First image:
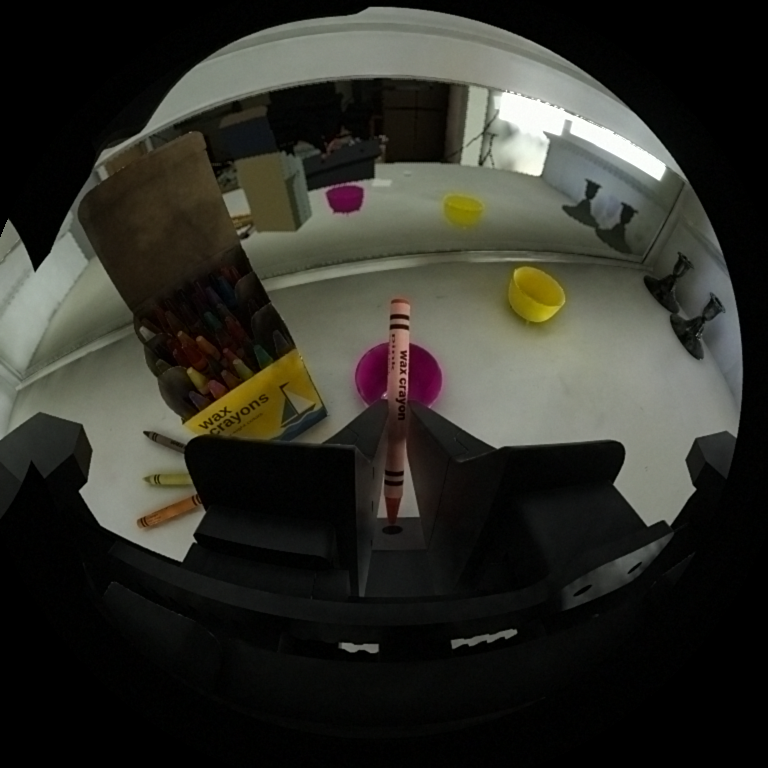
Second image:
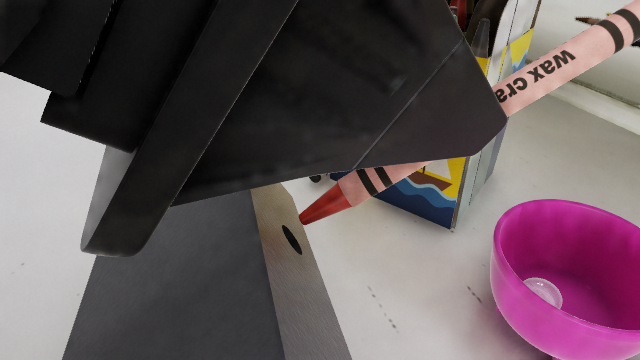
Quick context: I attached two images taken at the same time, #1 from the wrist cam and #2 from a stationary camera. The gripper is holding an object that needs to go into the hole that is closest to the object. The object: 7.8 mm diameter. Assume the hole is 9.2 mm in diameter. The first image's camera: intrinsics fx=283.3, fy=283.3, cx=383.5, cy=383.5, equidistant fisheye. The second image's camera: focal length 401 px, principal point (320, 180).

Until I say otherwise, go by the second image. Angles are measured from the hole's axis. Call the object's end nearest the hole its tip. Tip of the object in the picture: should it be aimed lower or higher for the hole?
lower

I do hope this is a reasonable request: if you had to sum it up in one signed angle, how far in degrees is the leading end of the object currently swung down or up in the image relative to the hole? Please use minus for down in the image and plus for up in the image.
+3°

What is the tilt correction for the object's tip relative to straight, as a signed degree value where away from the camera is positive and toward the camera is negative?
-5°

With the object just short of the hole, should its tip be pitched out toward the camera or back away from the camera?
Out toward the camera

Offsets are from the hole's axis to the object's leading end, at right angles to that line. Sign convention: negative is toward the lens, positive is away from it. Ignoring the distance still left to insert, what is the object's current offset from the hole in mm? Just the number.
-2.6

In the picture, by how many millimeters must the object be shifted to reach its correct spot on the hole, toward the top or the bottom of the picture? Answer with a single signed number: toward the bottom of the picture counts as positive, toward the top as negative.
+2.8 mm

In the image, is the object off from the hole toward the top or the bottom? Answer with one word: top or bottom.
top

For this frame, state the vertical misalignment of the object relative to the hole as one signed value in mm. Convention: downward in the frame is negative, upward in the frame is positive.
+2.8 mm
